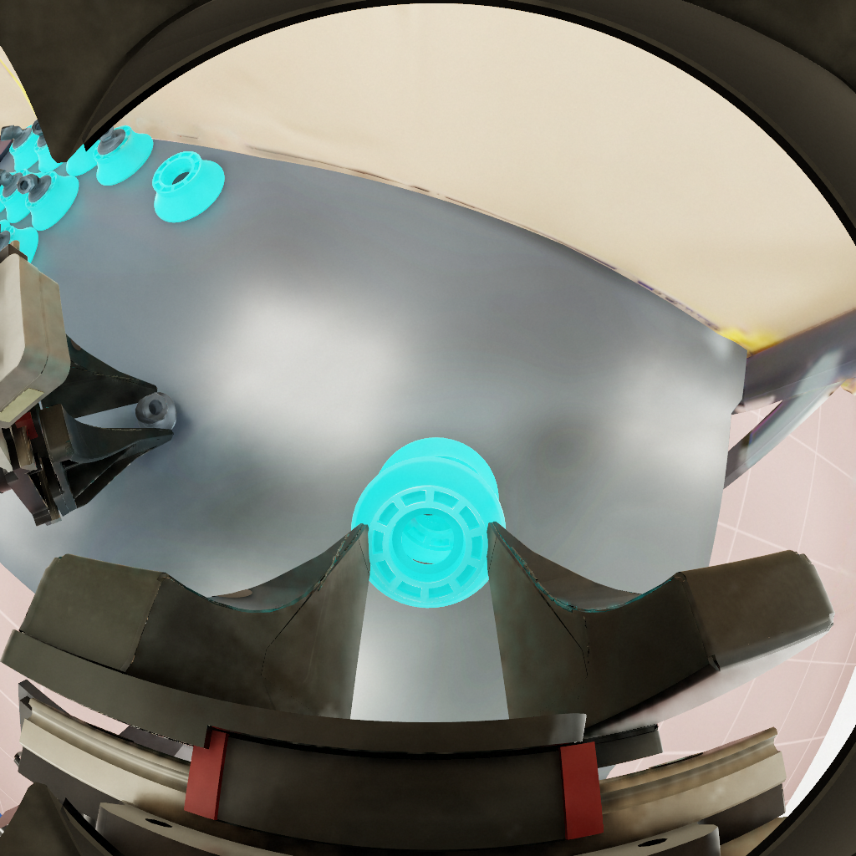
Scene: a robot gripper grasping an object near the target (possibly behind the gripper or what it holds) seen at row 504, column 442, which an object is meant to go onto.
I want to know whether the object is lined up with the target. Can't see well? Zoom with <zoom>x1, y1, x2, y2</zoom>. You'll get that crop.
<zoom>290, 410, 560, 680</zoom>
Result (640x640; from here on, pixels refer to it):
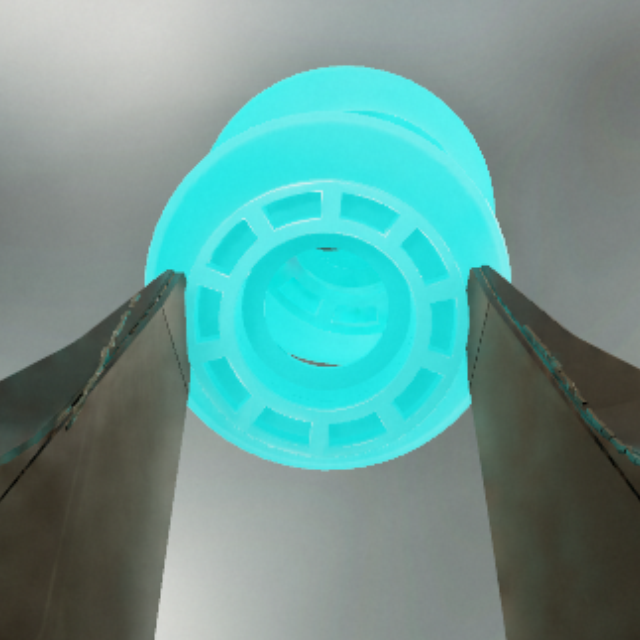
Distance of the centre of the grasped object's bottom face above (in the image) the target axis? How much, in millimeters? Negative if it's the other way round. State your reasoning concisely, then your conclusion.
Leading end at (327, 294), target at (360, 224)
Gap along the axis ≈ 13.2 mm
Pushed straight on, it lands at (322, 285)
Its miss has a component of 60.6 px down in the image
Scale that way ≈ 5.38 px/mm
Offset = 60.6 / 5.38 = 11.3 mm
So: -11.3
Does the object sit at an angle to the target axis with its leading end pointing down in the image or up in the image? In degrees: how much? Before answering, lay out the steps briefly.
Leading end at (327, 294)
20 mm back along its center line: (325, 316)
If it were straight, that would be at (338, 312)
The difference has a component of 3.9 px down in the image
At about 6.48 px/mm, that's 3.9 / 6.48 = 0.6 mm
Its back end leans asin(0.6 / 20) = 2° that way, so its leading end points up in the image
So: 2 degrees up
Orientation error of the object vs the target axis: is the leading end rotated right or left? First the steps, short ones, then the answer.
Leading end at (327, 294)
20 mm back along its center line: (325, 316)
If it were straight, that would be at (338, 312)
The difference has a component of 12.2 px left
At about 6.61 px/mm, that's 12.2 / 6.61 = 1.8 mm
Its back end leans asin(1.8 / 20) = 5° that way, so its leading end points right
So: Right
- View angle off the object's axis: 9 degrees
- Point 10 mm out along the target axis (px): (366, 227)
